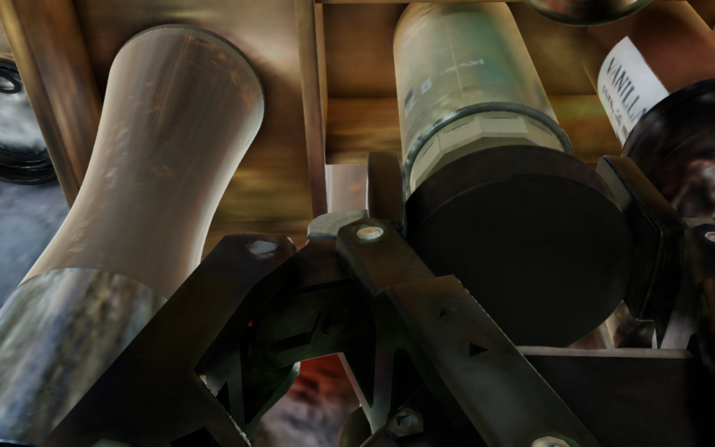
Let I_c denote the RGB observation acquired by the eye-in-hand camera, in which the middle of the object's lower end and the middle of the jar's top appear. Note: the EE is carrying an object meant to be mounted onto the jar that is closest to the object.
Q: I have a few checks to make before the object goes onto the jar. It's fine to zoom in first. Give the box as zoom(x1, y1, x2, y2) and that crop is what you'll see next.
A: zoom(285, 10, 715, 440)
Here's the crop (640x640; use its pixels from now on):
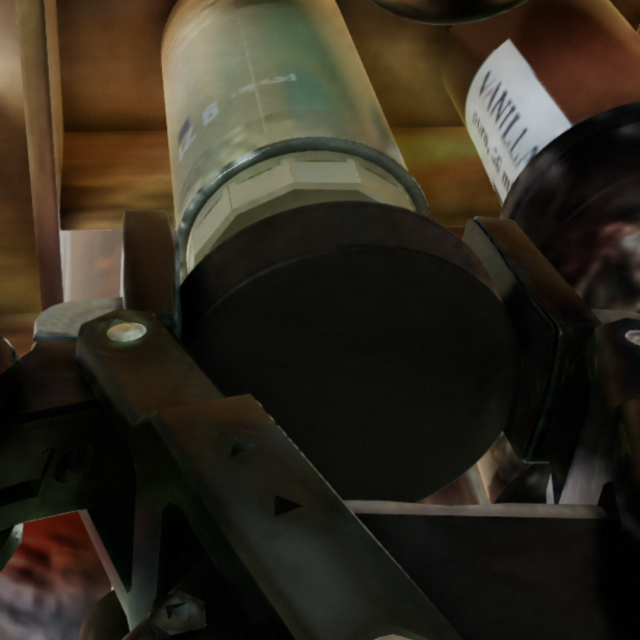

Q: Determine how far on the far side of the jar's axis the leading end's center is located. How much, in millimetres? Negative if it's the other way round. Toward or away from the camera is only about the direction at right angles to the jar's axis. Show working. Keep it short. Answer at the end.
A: Leading end at x=326, y=348, jar at x=309, y=282
Gap along the axis ≈ 34.3 mm
Pushed straight on, it lands at x=294, y=219
Its miss has a component of 65.2 px closer to the camera
Scale that way ≈ 4.48 px/mm
Offset = 65.2 / 4.48 = 14.6 mm
=> -14.6

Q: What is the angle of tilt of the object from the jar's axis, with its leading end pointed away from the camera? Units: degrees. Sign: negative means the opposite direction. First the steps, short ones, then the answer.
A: If it were straight, the object would be seen about 42° from end-on
It's seen about 38° from end-on
Its back end leans 42 - 38 = 4° closer to the camera, so its leading end points farther from the camera
=> 4

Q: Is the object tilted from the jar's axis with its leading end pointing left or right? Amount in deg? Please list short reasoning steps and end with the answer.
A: Leading end at x=326, y=348
10 mm back along its center line: x=338, y=391
If it were straight, that would be at x=337, y=395
The difference has a component of 2.1 px right
At about 7.24 px/mm, that's 2.1 / 7.24 = 0.3 mm
Its back end leans asin(0.3 / 10) = 2° that way, so its leading end points left
=> Left, 2 degrees

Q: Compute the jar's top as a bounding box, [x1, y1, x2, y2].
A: [190, 181, 430, 370]

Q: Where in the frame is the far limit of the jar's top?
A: x=330, y=368

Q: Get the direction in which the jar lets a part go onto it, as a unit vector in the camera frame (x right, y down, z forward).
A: [0.00, -0.64, 0.77]

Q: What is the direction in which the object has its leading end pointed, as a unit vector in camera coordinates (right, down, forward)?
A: [0.00, -0.57, 0.82]
